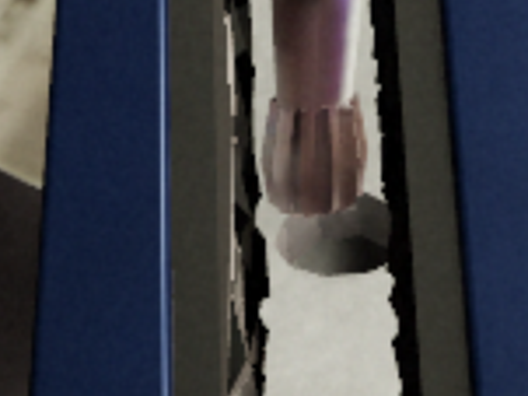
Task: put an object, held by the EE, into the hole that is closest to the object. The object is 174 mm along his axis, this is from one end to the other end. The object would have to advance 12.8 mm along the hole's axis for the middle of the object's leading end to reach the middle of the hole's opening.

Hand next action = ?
Tilt the object's rear end 10.5° closer to the camera, pivoting on its leading end. Move the object 2.0 mm right and 1.8 mm farther from the camera. Then slide it straight in.

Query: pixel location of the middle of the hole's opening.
[342, 232]

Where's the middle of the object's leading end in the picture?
[315, 208]

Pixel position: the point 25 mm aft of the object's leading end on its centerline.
[304, 33]

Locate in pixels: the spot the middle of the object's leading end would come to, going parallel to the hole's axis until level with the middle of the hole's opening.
[321, 256]
